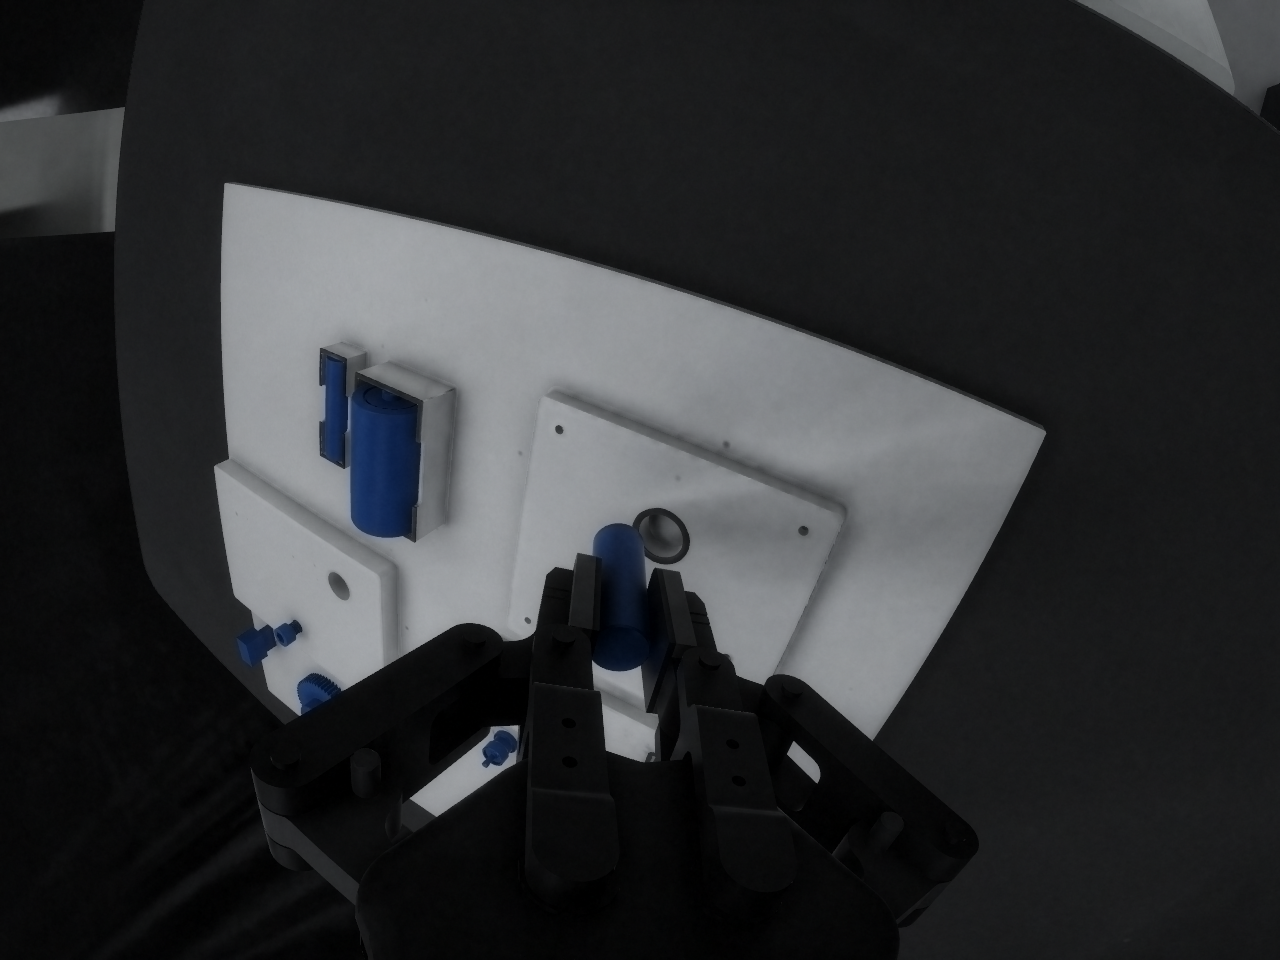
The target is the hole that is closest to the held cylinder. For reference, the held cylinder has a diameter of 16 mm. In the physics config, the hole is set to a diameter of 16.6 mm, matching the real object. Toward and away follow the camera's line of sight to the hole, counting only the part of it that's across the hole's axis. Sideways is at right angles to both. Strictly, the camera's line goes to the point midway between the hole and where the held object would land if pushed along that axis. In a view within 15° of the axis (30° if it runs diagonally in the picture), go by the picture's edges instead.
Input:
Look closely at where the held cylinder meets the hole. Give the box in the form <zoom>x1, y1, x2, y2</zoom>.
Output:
<zoom>450, 410, 790, 750</zoom>
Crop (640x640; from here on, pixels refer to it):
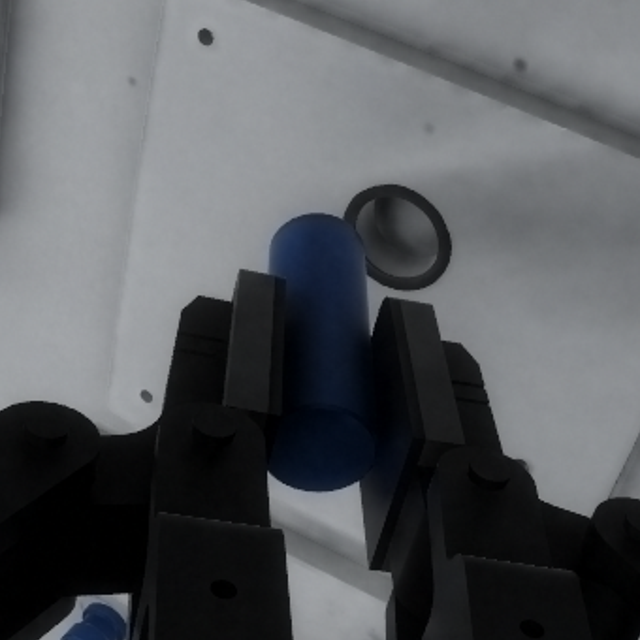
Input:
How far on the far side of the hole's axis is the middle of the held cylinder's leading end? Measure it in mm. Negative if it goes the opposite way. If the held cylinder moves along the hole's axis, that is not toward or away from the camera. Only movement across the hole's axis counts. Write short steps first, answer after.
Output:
Leading end at [316, 252], hole at [396, 238]
Gap along the axis ≈ 23.3 mm
Pushed straight in, it lands at [372, 196]
Its miss has a component of 14.3 px towards the camera
Scale that way ≈ 4.47 px/mm
Offset = 14.3 / 4.47 = 3.2 mm
Answer: -3.2
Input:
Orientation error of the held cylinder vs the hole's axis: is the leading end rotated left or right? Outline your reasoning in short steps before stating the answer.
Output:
Leading end at [316, 252]
50 mm back along its center line: [318, 450]
If it were straight, that would be at [156, 411]
The difference has a component of 143.3 px right
At about 7.42 px/mm, that's 143.3 / 7.42 = 19.3 mm
Its tail end leans asin(19.3 / 50) = 23° that way, so its leading end points left
Answer: Left
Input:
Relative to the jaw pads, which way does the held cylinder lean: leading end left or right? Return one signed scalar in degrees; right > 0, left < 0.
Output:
0
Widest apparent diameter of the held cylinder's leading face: 95 px
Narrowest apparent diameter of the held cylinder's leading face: 80 px
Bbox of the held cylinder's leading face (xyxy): [269, 211, 364, 291]
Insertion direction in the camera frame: [0.41, -0.36, 0.84]
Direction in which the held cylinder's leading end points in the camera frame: [-0.03, -0.45, 0.89]
